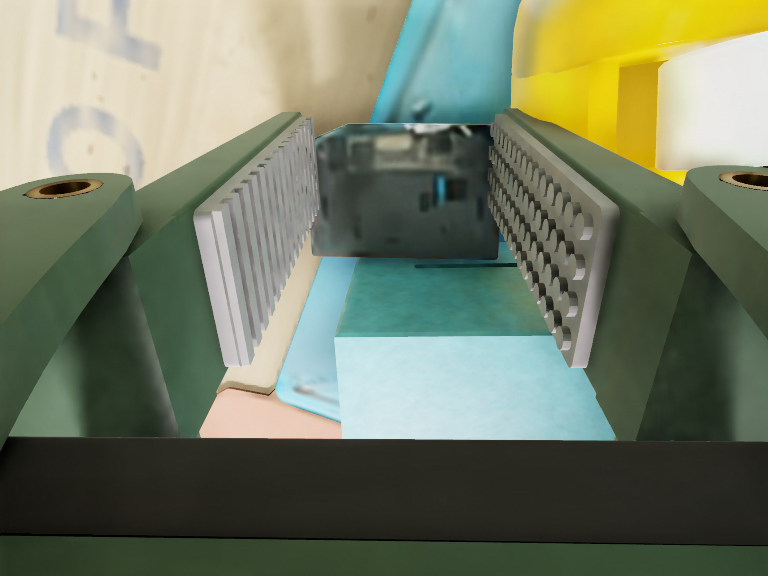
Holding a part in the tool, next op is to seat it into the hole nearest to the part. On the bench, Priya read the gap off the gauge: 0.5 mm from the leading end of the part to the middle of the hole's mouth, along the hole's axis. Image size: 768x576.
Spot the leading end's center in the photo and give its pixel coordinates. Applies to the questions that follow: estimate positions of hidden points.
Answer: (402, 258)
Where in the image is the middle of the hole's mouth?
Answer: (514, 264)
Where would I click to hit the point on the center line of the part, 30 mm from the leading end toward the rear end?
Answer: (400, 136)
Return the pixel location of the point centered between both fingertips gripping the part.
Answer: (401, 162)
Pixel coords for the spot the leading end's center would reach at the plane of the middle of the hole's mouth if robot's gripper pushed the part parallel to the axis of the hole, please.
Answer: (402, 259)
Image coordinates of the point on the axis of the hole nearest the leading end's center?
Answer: (514, 263)
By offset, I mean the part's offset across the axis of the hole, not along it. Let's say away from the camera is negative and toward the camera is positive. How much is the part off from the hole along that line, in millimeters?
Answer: -2.4 mm
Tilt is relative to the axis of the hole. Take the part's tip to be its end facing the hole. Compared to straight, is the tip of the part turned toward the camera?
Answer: Yes
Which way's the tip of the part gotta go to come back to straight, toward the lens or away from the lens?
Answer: Away
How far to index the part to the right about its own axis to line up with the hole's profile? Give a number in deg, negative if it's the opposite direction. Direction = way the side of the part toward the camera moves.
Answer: 6.0
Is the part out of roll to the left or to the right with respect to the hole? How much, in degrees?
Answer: Left, 6.0°
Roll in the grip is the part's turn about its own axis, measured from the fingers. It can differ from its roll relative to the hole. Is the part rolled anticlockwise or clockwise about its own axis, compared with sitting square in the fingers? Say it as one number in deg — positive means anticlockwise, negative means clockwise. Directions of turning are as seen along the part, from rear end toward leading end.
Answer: -7.0
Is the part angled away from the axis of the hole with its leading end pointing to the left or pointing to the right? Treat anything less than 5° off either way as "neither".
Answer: neither
